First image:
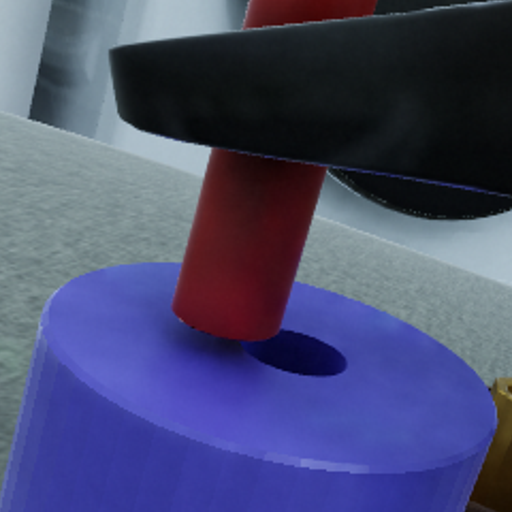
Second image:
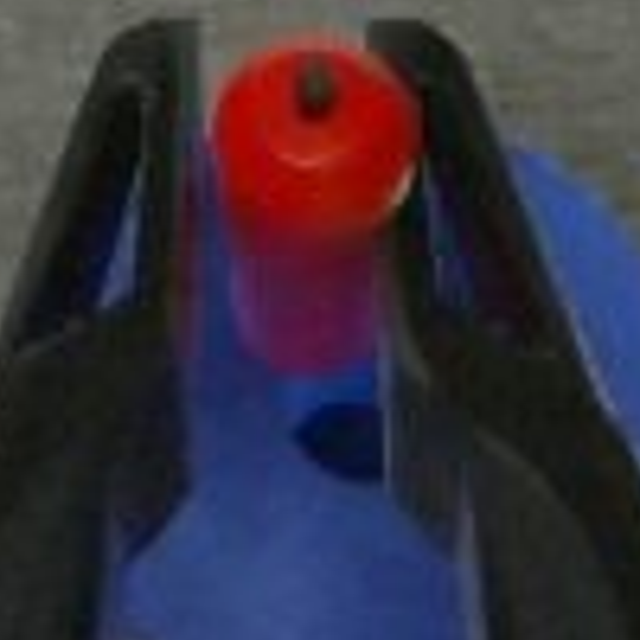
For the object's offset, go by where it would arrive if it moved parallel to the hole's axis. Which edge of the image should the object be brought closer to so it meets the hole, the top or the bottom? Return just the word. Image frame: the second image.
bottom
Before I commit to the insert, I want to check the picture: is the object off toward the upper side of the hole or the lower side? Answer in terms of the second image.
It's off toward the upper side in the picture.
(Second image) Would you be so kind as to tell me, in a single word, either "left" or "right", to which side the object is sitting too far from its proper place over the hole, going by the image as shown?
left
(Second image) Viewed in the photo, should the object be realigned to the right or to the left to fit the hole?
Right
